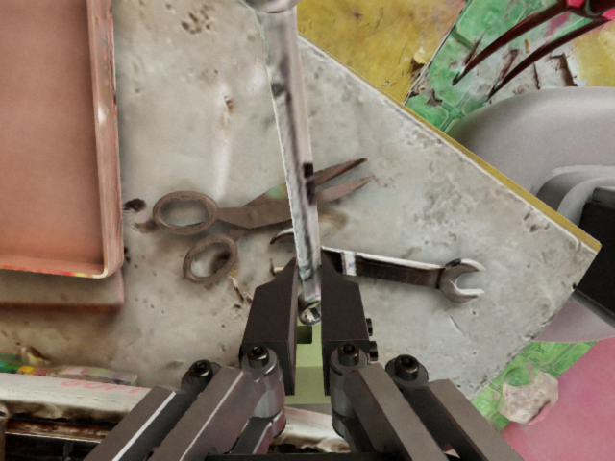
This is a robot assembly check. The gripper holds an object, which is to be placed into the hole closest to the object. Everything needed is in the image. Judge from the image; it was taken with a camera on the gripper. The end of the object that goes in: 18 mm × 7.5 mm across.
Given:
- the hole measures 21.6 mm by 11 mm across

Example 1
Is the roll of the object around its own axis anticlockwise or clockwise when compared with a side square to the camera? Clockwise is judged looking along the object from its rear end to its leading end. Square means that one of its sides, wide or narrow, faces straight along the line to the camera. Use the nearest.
Anticlockwise
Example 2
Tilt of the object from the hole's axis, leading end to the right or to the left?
Right
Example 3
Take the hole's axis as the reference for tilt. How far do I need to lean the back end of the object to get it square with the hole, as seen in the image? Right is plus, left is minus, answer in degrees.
1.6°
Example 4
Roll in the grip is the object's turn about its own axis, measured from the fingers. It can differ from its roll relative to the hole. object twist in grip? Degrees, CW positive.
-24.3°
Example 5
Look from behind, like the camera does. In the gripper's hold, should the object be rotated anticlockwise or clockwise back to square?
It should be rotated clockwise by 24.3 degrees.
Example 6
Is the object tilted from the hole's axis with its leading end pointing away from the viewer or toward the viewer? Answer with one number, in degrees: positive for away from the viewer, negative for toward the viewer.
-1.3
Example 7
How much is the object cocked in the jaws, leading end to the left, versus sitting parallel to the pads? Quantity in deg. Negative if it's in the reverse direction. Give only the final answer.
-1.9
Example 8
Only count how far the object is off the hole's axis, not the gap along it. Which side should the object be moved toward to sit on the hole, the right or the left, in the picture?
left
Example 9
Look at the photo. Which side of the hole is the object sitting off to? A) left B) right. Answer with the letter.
B
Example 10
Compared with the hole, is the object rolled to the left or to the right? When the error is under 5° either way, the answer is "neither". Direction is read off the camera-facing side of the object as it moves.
Right
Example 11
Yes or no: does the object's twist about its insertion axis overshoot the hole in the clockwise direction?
No
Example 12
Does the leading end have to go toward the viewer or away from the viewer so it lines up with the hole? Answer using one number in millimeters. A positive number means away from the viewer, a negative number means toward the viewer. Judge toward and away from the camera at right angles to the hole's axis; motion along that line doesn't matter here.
6.2
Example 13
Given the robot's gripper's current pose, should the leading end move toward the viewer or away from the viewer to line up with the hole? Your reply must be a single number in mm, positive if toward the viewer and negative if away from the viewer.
-6.2
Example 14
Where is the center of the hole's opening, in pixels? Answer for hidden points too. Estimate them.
[291, 334]
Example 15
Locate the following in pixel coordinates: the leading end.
[315, 318]
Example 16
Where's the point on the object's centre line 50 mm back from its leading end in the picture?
[304, 237]
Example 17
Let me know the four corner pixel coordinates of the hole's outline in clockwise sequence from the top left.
[272, 326], [312, 325], [312, 343], [270, 344]
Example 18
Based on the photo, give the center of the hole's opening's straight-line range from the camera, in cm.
18.0 cm
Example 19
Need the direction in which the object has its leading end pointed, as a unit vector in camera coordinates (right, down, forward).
[0.10, 0.78, 0.61]
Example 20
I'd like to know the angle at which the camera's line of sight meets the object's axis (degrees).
37.1°
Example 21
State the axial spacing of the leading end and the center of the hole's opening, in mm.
19.9 mm
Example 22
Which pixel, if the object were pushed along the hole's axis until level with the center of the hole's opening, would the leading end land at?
[317, 341]
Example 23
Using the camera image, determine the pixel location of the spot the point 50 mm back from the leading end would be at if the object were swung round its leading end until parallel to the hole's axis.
[308, 238]
